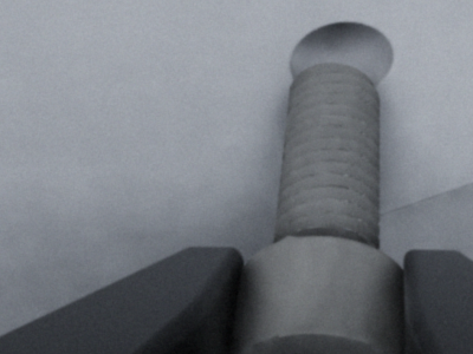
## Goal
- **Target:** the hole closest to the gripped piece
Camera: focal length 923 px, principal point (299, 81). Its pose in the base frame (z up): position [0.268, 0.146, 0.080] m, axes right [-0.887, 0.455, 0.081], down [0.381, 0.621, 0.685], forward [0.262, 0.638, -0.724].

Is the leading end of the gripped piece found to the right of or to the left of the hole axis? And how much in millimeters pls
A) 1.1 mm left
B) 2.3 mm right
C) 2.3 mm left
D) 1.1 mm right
A

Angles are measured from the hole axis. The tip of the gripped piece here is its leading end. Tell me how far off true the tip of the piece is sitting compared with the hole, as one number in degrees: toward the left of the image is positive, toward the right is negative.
-8.4°

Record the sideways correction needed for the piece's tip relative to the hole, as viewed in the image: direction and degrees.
Left, 8.4°

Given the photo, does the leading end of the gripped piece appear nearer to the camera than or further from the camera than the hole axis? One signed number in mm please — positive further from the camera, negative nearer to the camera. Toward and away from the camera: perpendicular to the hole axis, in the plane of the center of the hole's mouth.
+3.3

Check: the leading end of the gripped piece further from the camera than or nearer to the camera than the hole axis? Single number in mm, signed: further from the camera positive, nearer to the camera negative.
+3.3

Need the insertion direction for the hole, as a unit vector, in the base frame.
[0.00, 0.00, -1.00]

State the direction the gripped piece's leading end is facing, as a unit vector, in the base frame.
[-0.13, 0.07, -0.99]

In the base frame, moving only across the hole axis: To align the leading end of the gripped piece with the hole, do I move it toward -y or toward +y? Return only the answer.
-y

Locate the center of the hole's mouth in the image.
(341, 63)

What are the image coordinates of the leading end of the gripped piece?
(334, 96)

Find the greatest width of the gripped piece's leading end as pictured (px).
91

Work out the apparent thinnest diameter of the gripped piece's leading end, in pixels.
64

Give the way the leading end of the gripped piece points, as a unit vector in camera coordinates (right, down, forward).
[0.07, -0.69, 0.72]

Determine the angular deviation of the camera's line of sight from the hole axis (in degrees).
42.9

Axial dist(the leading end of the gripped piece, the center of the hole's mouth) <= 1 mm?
Yes

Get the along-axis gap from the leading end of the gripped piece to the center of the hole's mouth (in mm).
0.6

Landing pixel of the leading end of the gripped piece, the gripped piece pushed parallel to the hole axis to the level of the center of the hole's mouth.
(333, 91)

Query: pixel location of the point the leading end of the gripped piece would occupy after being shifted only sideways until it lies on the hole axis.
(342, 68)
